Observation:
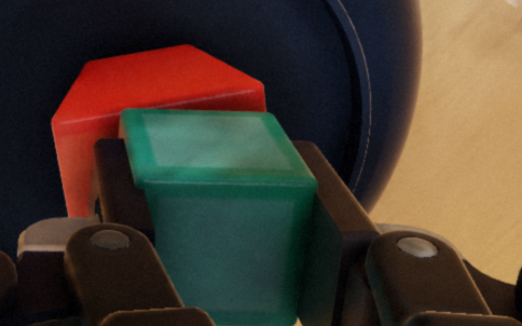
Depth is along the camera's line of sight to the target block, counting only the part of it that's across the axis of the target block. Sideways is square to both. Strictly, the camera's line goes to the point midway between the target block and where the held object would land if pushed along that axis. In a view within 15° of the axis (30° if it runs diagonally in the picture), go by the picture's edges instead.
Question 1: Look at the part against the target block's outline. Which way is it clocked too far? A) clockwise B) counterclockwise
A
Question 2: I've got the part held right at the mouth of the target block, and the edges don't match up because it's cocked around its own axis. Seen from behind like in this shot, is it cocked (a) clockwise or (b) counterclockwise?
a
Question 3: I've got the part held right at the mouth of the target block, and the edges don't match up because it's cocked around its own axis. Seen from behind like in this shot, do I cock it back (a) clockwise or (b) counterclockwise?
b
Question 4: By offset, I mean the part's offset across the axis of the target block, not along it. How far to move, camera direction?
3.1 mm away from the camera.
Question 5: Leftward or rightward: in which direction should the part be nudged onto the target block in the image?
Leftward
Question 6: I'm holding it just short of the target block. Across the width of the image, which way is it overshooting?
To the right.
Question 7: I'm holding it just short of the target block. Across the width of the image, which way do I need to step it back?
To the left.
